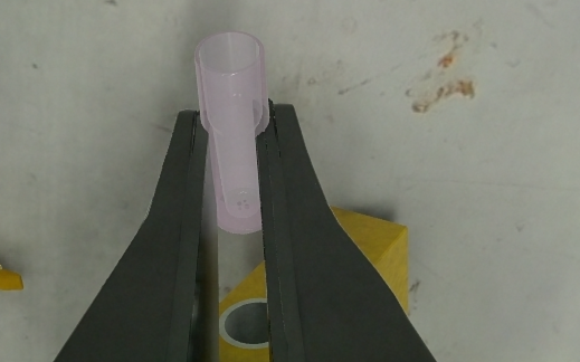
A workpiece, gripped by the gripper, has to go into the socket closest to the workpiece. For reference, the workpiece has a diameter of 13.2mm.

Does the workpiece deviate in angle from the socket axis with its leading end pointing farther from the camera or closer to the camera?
farther

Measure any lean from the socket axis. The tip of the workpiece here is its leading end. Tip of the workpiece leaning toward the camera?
No

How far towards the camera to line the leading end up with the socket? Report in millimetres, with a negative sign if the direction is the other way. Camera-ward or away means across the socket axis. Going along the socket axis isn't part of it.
0.0
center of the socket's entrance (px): [256, 322]
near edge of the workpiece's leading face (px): [246, 234]
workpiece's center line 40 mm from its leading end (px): [229, 51]
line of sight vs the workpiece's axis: 41 degrees
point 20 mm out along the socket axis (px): [247, 245]
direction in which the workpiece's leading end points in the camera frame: [0.05, 0.69, 0.72]

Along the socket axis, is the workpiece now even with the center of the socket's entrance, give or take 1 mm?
no
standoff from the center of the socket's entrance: 28.9 mm
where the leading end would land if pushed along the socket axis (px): [255, 322]
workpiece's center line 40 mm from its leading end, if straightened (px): [221, 17]
